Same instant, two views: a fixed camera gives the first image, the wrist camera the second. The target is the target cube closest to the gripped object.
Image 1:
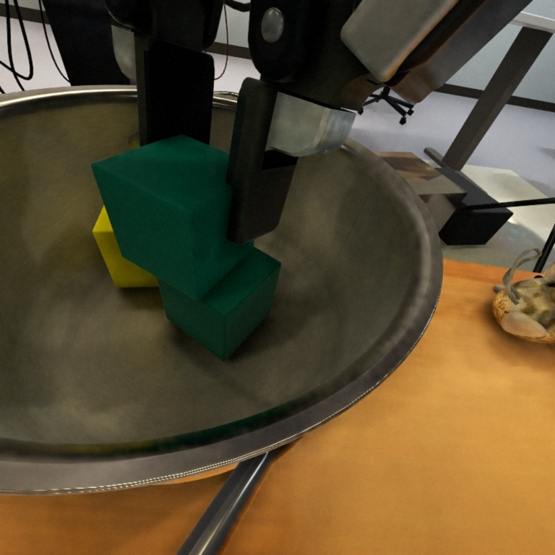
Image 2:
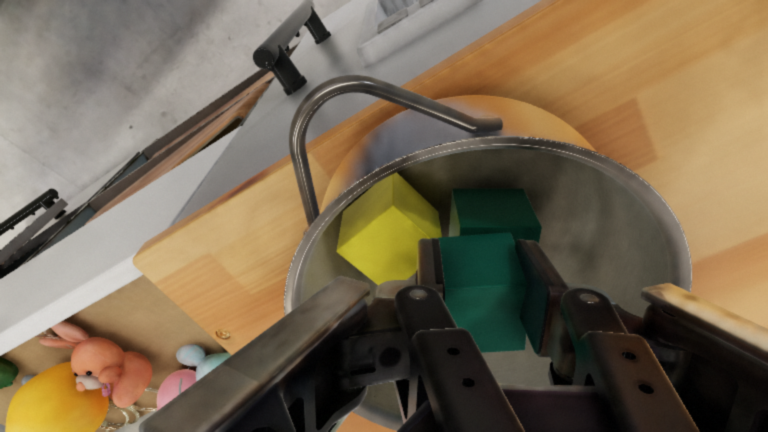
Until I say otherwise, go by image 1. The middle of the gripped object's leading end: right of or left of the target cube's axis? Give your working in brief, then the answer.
Leading end at (192, 252), target cube at (221, 263)
Gap along the axis ≈ 0.6 mm
Pushed straight on, it lands at (192, 253)
Its miss has a component of 28.2 px left
Scale that way ≈ 3.16 px/mm
Offset = 28.2 / 3.16 = 8.9 mm
Answer: left

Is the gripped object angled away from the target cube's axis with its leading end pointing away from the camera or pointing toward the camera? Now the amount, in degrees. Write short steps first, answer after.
If it were straight, the gripped object would be seen about 47° from end-on
It's seen about 48° from end-on
Its rear end leans 48 - 47 = 1° away from the camera, so its leading end points toward the camera
Answer: toward, 1°

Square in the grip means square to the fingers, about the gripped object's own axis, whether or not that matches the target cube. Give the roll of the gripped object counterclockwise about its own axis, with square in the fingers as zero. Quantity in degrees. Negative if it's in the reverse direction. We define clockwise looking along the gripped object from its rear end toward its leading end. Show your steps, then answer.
Across its leading end, its midline runs from (158, 234) to (229, 272)
Square in the fingers, that would run from (162, 231) to (225, 275)
So it's rolled about 7° counterclockwise
Answer: 7

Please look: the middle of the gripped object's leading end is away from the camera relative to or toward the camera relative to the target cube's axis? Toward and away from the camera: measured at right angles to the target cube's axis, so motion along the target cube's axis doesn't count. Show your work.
Image 1: leading end at (192, 252), target cube at (221, 263)
Image 2: leading end at (470, 266), target cube at (496, 259)
Let g be the gap along the axis, d the offset away from image 1's camera, and s the offset to the right in image 1
s ≈ -8.9 mm
In image 1 it looks 3.5 mm out along the axis: 0.71 g + 0.71 d + 0.05 s = 3.5
In image 2 it looks 0.0 mm out along the axis: 0.62 g - 0.7 d - 0.35 s = 0.0
Solving: g = 0.6 mm, d = 5.0 mm
Answer: away

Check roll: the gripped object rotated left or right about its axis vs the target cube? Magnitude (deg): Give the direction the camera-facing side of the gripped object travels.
right, 5°

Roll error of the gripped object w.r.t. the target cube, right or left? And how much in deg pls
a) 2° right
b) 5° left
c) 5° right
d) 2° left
c
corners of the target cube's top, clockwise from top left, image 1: (151, 265), (218, 224), (283, 262), (225, 317)
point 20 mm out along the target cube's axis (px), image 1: (221, 211)
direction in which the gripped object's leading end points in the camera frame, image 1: [-0.16, 0.68, 0.72]
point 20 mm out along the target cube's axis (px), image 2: (507, 295)
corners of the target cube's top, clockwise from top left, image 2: (460, 226), (543, 226), (530, 290), (454, 289)
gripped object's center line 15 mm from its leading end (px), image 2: (475, 293)
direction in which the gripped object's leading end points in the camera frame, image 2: [0.02, -0.52, 0.85]
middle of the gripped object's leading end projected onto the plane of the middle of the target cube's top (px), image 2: (469, 265)

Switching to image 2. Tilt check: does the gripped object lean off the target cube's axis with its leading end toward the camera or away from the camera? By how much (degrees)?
away, 1°
